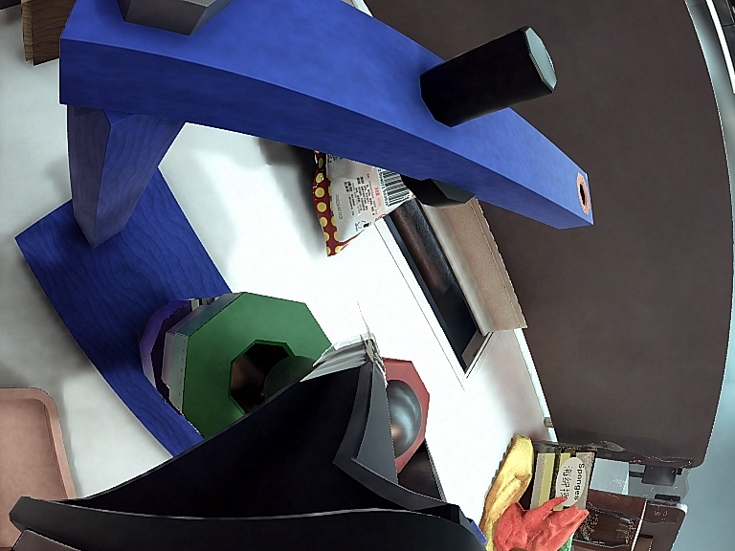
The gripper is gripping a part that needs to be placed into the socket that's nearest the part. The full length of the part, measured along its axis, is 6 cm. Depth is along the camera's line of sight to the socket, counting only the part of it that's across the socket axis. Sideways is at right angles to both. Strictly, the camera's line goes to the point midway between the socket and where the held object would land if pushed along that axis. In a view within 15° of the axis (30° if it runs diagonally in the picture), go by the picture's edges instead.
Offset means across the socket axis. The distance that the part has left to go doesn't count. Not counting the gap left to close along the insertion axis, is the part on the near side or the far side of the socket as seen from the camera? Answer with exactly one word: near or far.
far
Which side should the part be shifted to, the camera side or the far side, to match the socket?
The camera side, 8.3 mm.
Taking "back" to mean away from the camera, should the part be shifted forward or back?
forward
